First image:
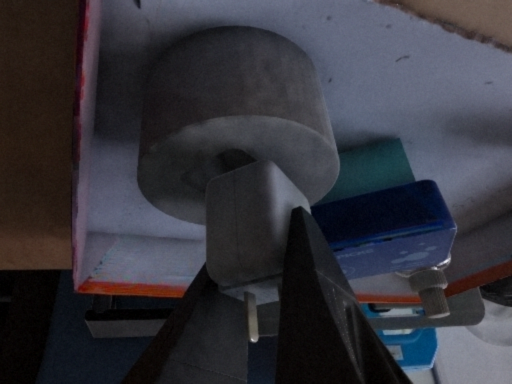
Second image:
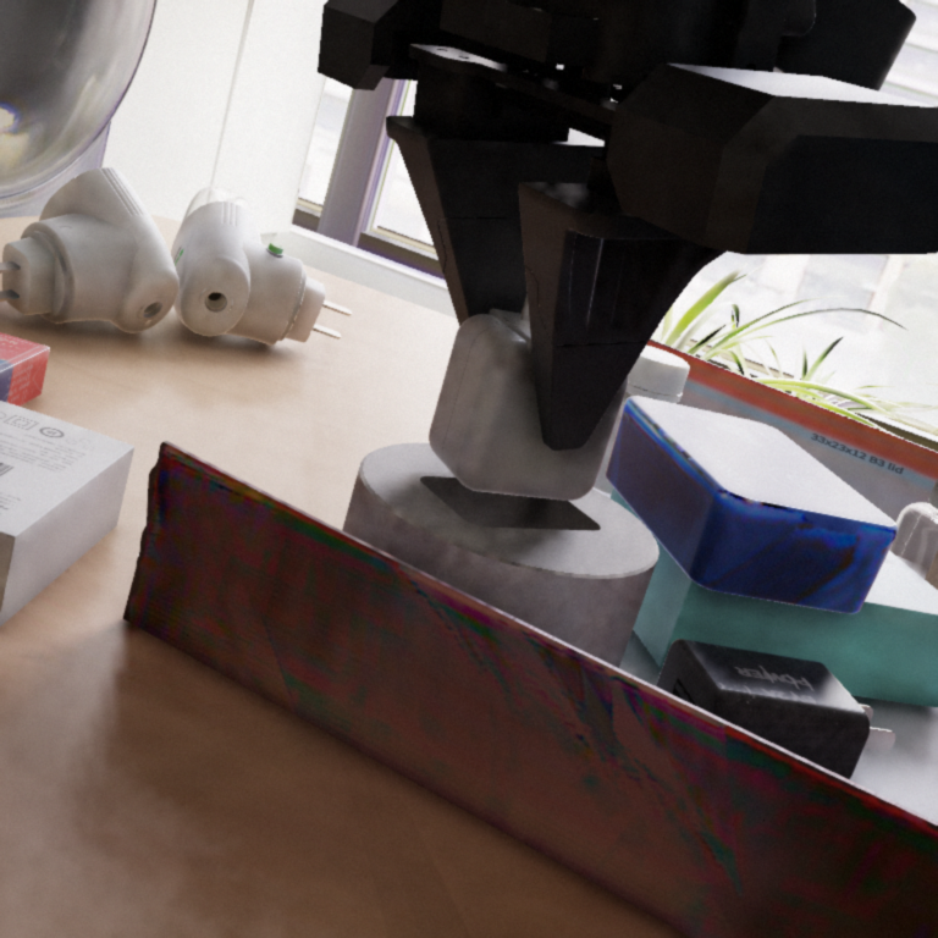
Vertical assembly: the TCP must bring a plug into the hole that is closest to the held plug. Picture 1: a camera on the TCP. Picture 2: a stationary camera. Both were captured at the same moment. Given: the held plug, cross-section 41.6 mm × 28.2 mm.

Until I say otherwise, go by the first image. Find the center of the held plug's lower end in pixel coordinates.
x=259, y=186

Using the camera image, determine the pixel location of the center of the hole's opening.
x=240, y=184

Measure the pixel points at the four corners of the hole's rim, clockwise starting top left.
x=174, y=178, x=235, y=144, x=299, y=190, x=244, y=214

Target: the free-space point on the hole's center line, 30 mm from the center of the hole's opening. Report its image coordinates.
x=246, y=252

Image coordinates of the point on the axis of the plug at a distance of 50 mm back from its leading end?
x=271, y=312

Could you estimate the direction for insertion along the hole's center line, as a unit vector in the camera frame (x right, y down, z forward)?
[-0.09, -0.86, 0.51]

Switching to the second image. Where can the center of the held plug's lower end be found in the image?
x=505, y=479

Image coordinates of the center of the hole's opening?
x=510, y=503

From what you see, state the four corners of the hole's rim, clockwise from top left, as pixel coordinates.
x=413, y=475, x=544, y=483, x=607, y=531, x=471, y=526

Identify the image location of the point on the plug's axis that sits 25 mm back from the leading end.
x=531, y=393

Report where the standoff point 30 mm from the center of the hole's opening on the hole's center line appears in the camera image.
x=543, y=398

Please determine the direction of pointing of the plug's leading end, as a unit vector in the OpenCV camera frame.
[-0.27, 0.91, 0.32]

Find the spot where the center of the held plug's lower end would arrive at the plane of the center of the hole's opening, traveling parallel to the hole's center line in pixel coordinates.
x=501, y=491

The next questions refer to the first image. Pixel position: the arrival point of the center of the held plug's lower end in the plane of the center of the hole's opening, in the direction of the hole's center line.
x=258, y=179

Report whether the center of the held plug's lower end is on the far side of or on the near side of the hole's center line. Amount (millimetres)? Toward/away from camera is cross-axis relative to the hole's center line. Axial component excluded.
Near side, 2.8 mm

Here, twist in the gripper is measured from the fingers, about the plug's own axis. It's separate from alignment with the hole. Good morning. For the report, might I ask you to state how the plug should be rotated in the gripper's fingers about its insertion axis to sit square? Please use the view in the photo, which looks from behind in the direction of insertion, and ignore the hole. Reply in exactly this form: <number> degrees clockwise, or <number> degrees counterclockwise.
8 degrees counterclockwise

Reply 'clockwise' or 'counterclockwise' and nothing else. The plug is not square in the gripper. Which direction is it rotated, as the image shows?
clockwise

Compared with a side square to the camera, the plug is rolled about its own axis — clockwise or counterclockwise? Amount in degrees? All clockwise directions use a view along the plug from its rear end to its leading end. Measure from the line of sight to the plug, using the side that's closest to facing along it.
Counterclockwise, 25 degrees

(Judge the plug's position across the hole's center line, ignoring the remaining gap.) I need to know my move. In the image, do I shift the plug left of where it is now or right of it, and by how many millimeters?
Left of it, 7.7 mm

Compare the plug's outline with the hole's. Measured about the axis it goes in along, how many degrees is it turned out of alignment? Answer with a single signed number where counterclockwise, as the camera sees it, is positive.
-8 degrees

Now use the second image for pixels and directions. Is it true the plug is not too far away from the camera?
No

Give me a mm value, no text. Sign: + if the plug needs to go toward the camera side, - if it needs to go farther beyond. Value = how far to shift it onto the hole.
7.5

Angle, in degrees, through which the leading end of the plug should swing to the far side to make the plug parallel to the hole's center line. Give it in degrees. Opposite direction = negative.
-1
